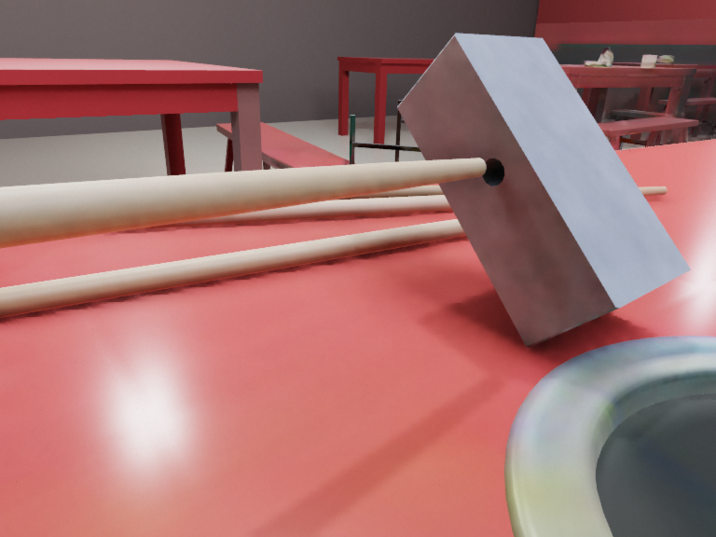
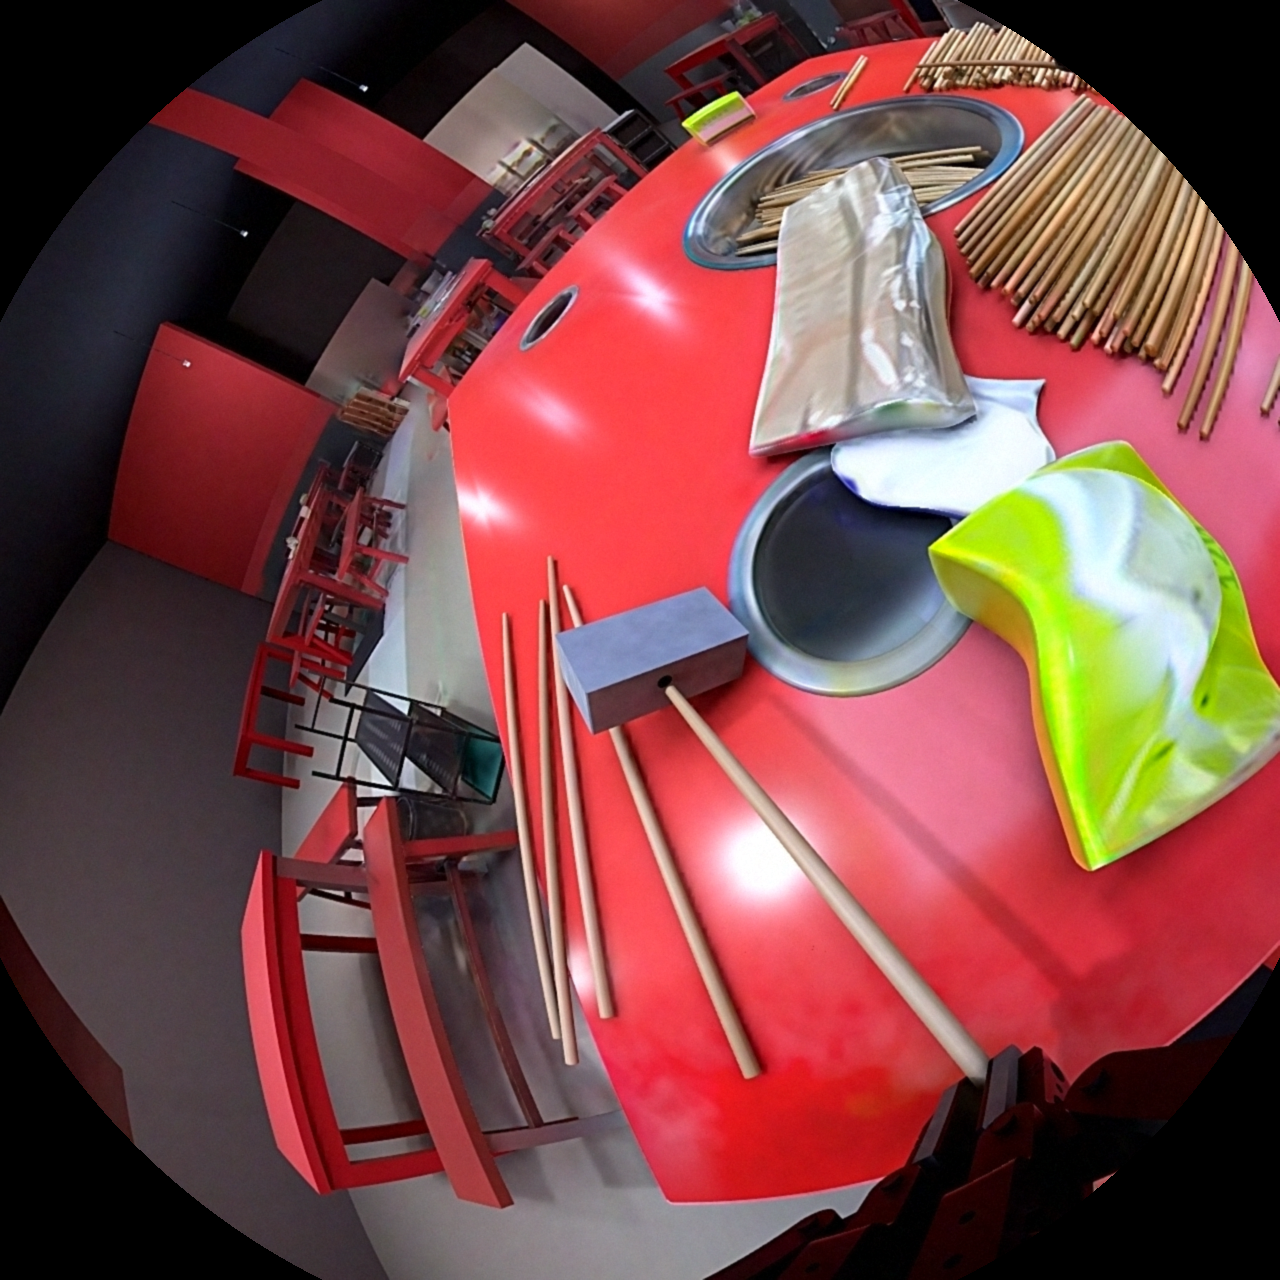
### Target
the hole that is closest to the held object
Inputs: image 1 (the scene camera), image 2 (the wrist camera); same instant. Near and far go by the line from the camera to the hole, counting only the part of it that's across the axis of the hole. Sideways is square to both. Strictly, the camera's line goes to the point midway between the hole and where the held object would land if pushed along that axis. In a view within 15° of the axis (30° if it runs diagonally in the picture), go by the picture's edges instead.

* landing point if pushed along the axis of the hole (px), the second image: (662, 679)
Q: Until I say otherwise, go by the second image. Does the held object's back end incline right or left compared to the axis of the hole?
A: right
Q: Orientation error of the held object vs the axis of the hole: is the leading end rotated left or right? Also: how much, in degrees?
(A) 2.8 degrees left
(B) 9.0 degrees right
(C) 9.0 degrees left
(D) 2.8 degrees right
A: A
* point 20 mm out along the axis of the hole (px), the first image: (433, 183)
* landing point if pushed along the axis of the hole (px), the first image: (496, 164)
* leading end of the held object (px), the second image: (669, 689)
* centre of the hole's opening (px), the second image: (664, 681)
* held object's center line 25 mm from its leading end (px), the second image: (703, 731)
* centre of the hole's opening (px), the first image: (493, 172)
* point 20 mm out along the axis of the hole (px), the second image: (689, 716)
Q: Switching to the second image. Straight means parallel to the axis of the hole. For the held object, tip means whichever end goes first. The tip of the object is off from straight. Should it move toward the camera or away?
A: toward
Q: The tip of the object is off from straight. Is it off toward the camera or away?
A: away
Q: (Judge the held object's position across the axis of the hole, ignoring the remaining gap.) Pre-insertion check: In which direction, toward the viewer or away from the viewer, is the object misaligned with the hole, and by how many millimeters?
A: Toward the viewer, 2.0 mm
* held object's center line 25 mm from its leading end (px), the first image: (405, 175)
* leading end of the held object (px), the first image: (479, 167)
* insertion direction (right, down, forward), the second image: [-0.43, -0.60, 0.67]
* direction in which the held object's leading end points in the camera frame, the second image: [-0.44, -0.52, 0.73]
